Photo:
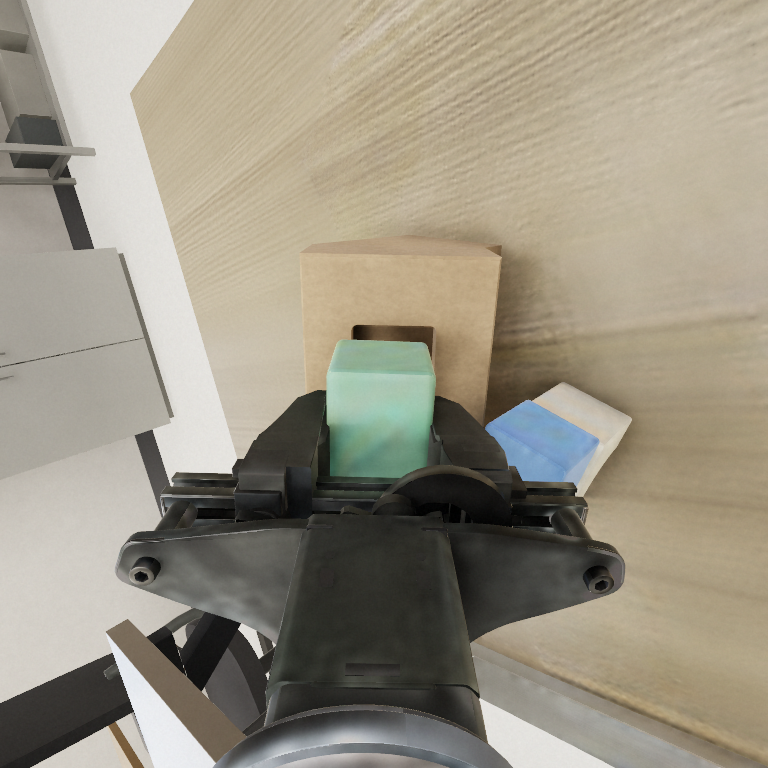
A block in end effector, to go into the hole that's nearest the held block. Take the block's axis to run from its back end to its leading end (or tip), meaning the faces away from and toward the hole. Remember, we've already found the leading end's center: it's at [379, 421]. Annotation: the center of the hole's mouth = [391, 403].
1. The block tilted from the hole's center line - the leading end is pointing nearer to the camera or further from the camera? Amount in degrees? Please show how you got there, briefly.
If it were straight, the block would be seen about 26° from end-on
It's seen about 27° from end-on
Its back end leans 27 - 26 = 1° further from the camera, so its leading end points nearer to the camera
So: Nearer, 1°
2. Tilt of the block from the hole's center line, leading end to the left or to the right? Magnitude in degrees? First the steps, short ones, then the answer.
Leading end at [379, 421]
20 mm back along its center line: [378, 451]
If it were straight, that would be at [378, 450]
The difference has a component of 0.0 px to the right
At about 3.29 px/mm, that's 0.0 / 3.29 = 0.0 mm
Its back end leans asin(0.0 / 20) = 0° that way
So: 0°
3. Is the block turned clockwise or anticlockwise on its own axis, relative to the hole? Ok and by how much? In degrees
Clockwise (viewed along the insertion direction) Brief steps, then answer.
Across its leading end, its midline runs from [336, 420] to [422, 423]
Matched to the hole, that would run from [336, 420] to [422, 422]
So it's rolled about 1° clockwise
So: Clockwise, 1°
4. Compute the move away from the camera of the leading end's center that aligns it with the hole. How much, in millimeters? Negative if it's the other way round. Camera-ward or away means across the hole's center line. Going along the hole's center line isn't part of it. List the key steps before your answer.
Leading end at [379, 421], hole at [391, 403]
Gap along the axis ≈ 15.4 mm
Pushed straight in, it lands at [380, 403]
Its miss has a component of 0.3 px further from the camera
Scale that way ≈ 2.46 px/mm
Offset = 0.3 / 2.46 = 0.1 mm
So: -0.1
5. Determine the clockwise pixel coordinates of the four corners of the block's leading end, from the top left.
[336, 337], [428, 341], [417, 494], [336, 492]
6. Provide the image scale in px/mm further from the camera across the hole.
2.5
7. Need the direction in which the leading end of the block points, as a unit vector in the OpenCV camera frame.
[0.01, -0.37, 0.93]
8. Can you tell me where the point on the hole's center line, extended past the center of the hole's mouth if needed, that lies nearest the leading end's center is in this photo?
[392, 421]
